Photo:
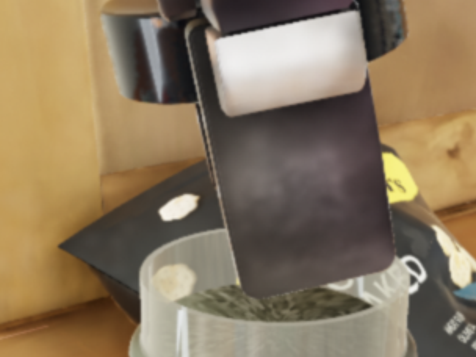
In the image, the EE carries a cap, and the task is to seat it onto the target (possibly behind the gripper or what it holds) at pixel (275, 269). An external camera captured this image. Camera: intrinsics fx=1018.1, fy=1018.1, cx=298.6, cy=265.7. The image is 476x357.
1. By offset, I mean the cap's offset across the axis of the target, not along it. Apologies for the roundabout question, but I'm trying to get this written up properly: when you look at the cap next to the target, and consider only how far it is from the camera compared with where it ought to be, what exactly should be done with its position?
Move it closer to the camera

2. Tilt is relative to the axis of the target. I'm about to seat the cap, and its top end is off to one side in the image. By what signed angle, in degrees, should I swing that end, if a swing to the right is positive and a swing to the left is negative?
12°

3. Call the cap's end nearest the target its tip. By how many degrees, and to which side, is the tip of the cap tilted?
12° to the right

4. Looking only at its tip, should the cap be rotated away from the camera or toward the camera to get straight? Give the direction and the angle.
Toward the camera, 3°

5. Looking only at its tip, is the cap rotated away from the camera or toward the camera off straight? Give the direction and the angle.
Away from the camera, 3°

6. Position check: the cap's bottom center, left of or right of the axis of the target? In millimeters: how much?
2.4 mm left

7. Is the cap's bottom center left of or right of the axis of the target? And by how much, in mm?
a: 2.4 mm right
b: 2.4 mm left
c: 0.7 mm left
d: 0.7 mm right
b
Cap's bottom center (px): (263, 58)
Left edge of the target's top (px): (139, 267)
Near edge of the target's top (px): (275, 326)
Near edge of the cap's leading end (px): (262, 94)
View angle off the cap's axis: 78 deg
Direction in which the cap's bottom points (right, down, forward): [0.19, 0.90, 0.40]
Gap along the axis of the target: 28.9 mm
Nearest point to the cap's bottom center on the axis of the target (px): (279, 76)
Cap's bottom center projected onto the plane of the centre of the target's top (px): (260, 237)
